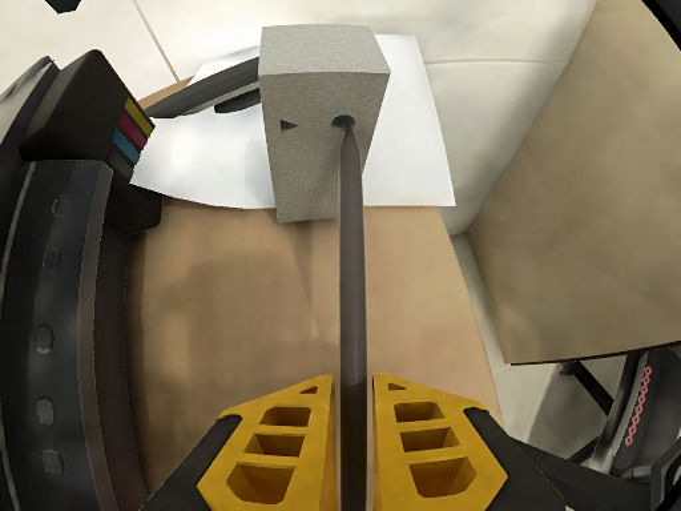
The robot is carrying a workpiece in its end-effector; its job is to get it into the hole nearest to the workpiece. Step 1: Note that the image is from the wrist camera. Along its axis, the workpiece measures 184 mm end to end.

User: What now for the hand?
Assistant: Swing the workpiece's tail end 8 deg right and 3 deg closer to the camera, pivoting on its leading end. Move the workpiece 2.3 mm left and 0.7 mm closer to the camera. Then guide it straight in.
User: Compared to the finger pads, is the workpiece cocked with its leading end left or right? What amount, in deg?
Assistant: 1 deg right
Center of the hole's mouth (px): x=343, y=123
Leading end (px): x=349, y=124
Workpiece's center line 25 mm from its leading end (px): x=350, y=176
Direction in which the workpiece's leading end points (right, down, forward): [-0.01, -0.96, 0.29]
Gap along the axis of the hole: 0.2 mm
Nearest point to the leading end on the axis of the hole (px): x=343, y=124
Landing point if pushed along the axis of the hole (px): x=349, y=123
